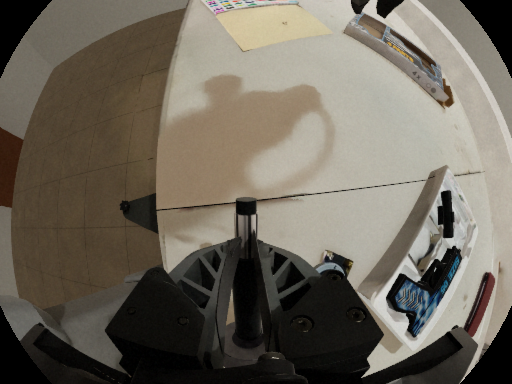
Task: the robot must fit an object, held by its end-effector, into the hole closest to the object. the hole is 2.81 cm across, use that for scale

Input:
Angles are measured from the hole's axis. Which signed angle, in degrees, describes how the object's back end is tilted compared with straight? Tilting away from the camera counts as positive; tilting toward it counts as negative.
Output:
-7.3°
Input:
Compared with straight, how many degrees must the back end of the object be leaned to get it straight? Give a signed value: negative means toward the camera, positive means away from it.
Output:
+7.3°
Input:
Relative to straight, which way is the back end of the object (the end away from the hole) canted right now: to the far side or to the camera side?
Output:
Camera side
